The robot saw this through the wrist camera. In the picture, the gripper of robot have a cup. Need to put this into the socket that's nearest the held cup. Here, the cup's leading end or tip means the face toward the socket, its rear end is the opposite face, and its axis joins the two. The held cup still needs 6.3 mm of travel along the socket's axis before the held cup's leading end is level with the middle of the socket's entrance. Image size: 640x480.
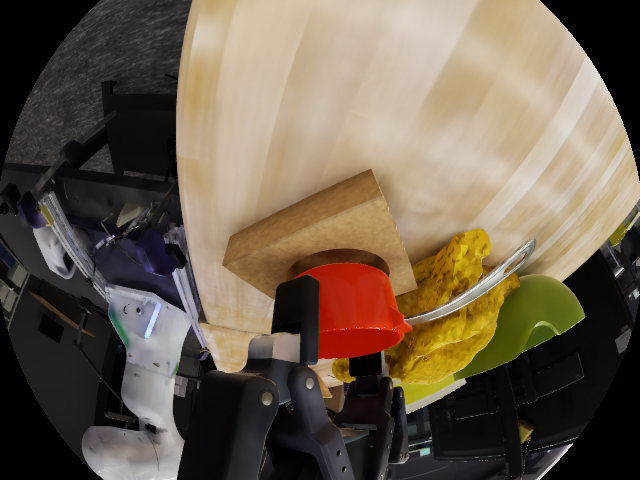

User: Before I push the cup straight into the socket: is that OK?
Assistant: Yes. It's lined up and straight, so guide it straight in.
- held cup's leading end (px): (338, 291)
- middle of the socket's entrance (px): (337, 282)
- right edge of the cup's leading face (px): (389, 285)
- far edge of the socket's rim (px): (339, 304)
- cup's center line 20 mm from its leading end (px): (341, 324)
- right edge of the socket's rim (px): (389, 276)
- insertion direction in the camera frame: [-0.04, -0.75, 0.66]
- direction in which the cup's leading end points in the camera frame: [-0.03, -0.75, 0.66]
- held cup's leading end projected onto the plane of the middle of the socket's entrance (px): (337, 282)
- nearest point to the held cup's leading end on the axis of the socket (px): (338, 291)
